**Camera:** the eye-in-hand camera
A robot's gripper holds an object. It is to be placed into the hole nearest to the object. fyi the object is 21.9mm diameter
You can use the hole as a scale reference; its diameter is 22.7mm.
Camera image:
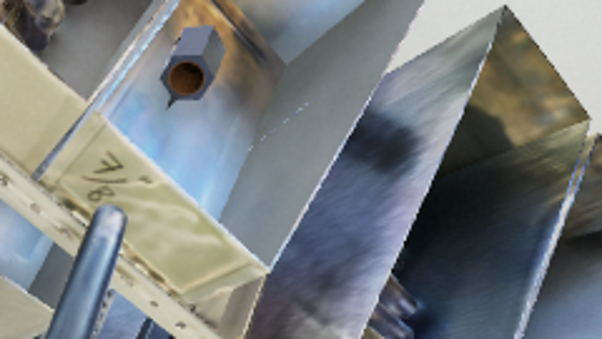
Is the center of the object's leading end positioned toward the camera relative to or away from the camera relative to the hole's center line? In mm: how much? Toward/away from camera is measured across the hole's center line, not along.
Toward, 6.4 mm
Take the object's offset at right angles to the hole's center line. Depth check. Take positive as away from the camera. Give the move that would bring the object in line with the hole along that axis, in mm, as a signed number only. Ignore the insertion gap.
+6.4
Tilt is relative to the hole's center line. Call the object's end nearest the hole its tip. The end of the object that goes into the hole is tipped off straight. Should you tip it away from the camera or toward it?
toward
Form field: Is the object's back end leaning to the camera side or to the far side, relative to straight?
The back end leans 8° to the camera side.
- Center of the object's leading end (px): (110, 217)
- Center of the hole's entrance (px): (186, 78)
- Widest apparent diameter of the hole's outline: 33 px
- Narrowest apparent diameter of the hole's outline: 31 px
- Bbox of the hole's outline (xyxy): [170, 62, 203, 93]
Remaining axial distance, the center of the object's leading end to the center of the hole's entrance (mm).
Hard to tell at this size: probably 133 to 173 mm. A closer look would help.
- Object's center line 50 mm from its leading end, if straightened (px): (80, 287)
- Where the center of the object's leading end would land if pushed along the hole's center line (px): (177, 65)
